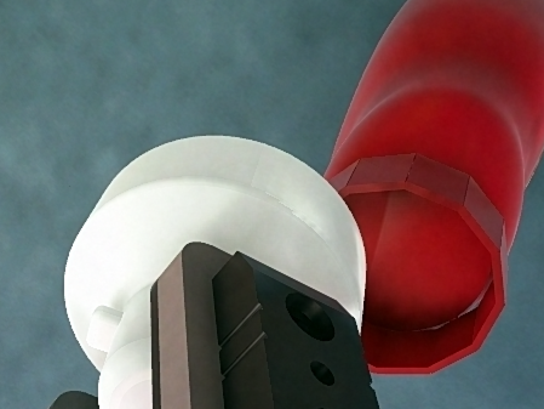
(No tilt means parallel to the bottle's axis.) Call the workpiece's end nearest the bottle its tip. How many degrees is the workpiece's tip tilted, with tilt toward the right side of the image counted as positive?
-8°

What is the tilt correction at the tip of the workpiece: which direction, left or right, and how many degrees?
Right, 8°

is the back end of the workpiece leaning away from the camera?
yes

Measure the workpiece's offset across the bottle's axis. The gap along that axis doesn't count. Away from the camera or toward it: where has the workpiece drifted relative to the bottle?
Toward it

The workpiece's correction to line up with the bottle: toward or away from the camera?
Away

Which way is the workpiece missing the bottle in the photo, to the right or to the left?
It's missing it to the left.

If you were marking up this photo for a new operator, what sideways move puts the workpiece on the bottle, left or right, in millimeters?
Right, 24.8 mm
